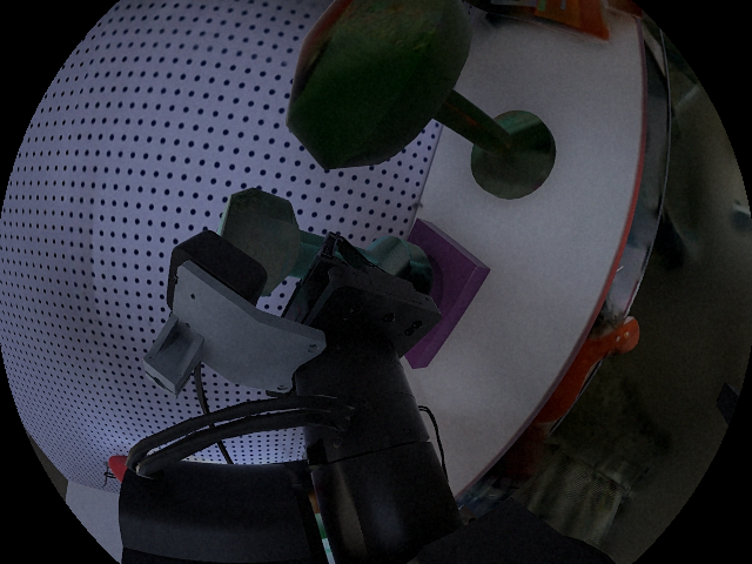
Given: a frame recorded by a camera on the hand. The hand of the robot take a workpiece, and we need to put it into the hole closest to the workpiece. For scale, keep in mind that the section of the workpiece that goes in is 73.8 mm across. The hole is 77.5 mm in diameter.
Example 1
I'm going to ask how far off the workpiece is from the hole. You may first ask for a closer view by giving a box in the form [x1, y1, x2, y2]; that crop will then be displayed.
[200, 190, 520, 510]
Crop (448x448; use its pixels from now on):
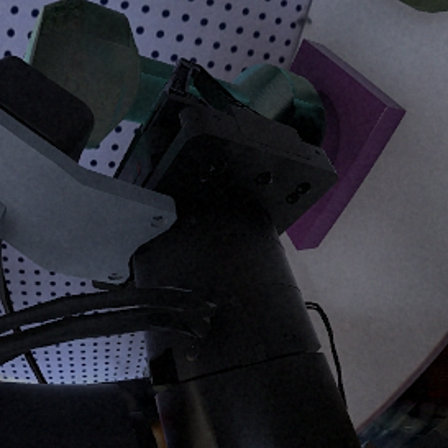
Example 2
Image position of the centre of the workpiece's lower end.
[291, 128]
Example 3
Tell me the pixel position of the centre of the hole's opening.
[303, 138]
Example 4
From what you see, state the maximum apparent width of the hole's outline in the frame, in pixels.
103 px
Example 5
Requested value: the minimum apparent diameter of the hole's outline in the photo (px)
66 px
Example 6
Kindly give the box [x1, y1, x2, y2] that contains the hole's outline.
[273, 87, 340, 189]
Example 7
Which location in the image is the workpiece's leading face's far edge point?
[262, 124]
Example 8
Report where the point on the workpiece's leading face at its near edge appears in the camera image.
[326, 132]
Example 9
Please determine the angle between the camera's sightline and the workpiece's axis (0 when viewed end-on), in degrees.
43°
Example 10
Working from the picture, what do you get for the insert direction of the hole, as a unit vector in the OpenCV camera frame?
[0.85, 0.10, 0.52]
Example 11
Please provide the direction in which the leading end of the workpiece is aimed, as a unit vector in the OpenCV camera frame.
[0.75, 0.17, 0.64]
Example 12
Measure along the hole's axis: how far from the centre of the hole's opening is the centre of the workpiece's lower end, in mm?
12.9 mm
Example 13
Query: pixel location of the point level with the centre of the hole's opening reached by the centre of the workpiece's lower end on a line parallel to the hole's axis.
[304, 129]
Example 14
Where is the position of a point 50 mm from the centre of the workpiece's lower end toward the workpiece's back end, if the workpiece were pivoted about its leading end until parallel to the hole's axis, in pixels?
[233, 120]
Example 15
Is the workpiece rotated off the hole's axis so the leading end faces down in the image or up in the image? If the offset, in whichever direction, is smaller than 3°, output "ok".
down
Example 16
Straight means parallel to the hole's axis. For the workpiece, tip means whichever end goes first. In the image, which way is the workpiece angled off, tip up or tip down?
Tip down
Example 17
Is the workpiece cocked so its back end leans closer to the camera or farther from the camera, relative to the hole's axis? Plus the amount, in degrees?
closer, 9°
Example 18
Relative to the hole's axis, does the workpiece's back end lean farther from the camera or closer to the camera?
closer
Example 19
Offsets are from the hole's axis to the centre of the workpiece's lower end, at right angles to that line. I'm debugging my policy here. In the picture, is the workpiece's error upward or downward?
Upward
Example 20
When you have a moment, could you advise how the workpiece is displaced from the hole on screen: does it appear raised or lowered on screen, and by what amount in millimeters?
Raised, 6.4 mm
